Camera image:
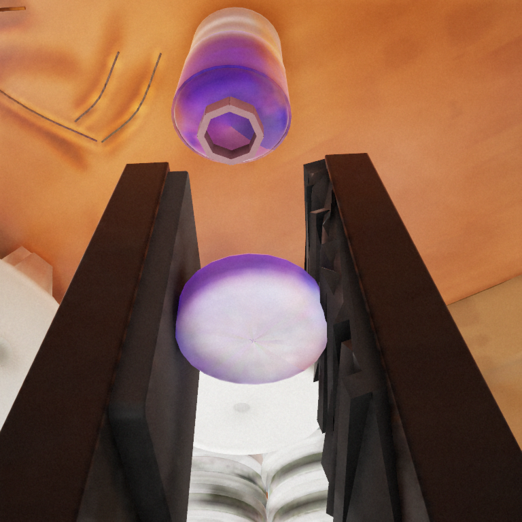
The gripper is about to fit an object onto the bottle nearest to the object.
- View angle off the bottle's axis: 28 degrees
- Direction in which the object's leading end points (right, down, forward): [-0.03, -0.57, 0.82]
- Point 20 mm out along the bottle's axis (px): (226, 190)
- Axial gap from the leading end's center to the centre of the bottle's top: 52.4 mm
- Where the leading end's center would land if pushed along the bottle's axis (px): (251, 114)
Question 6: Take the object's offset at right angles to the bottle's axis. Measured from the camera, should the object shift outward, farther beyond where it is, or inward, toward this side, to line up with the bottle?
Outward
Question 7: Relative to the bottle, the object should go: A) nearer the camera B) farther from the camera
B
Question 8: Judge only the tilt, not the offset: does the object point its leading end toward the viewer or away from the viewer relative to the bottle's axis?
Away
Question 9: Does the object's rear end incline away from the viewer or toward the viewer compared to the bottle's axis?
Toward
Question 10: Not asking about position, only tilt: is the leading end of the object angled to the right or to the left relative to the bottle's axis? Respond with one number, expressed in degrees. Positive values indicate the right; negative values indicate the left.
0
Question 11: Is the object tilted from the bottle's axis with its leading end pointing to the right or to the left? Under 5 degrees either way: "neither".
neither
